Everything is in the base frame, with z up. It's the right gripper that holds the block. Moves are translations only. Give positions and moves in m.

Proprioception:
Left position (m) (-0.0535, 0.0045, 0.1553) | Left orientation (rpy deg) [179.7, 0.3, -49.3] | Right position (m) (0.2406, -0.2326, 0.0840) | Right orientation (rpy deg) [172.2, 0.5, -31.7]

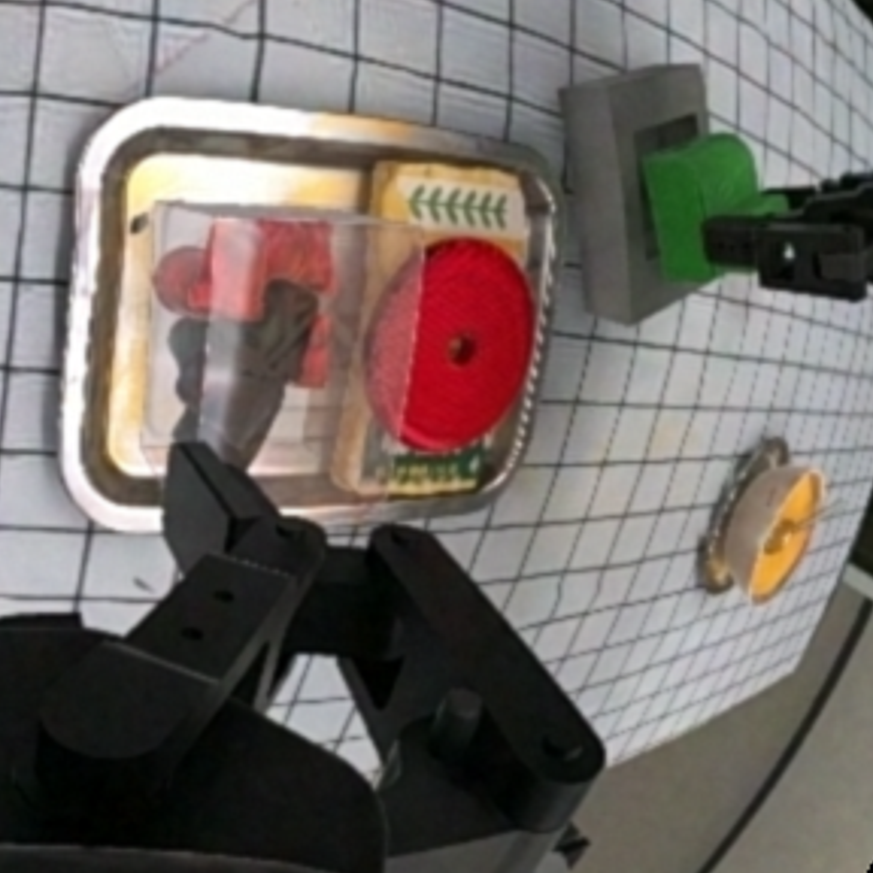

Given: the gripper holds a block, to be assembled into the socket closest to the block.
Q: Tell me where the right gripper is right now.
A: (0.2406, -0.2326, 0.0840)
